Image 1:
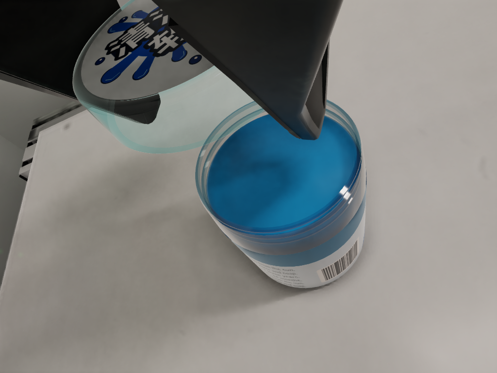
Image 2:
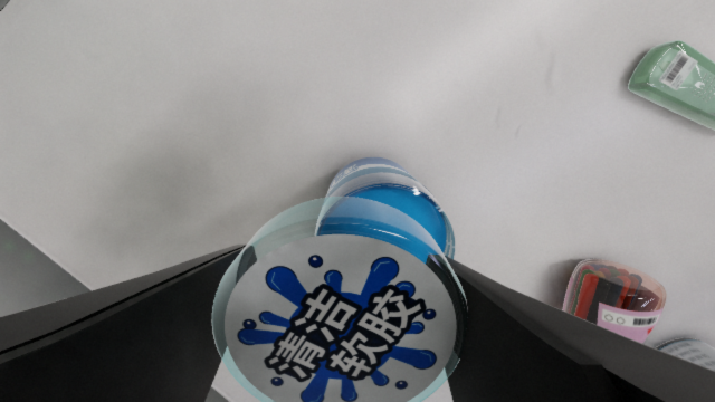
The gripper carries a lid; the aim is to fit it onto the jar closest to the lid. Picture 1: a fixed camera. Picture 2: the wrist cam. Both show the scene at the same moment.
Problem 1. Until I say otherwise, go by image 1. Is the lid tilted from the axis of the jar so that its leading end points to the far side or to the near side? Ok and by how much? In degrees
1° to the near side
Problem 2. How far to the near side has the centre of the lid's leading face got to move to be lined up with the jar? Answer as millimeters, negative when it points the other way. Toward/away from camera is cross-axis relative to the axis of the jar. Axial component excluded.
14.7
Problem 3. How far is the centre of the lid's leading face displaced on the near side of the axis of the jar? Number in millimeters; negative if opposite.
-14.7
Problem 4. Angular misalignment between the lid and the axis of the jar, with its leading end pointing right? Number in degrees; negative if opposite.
0
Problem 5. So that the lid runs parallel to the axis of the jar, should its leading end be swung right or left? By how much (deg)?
0°
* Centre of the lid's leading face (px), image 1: (198, 69)
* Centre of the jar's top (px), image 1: (271, 153)
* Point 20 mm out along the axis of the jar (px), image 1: (255, 115)
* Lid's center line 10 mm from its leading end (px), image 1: (182, 40)
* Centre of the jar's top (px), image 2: (384, 254)
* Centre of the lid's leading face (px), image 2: (343, 297)
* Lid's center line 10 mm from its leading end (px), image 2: (342, 321)
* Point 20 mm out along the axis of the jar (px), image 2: (391, 281)
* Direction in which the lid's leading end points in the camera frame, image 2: [-0.01, -0.31, 0.95]
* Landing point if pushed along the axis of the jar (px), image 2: (346, 244)
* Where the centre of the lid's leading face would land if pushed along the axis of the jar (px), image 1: (236, 139)
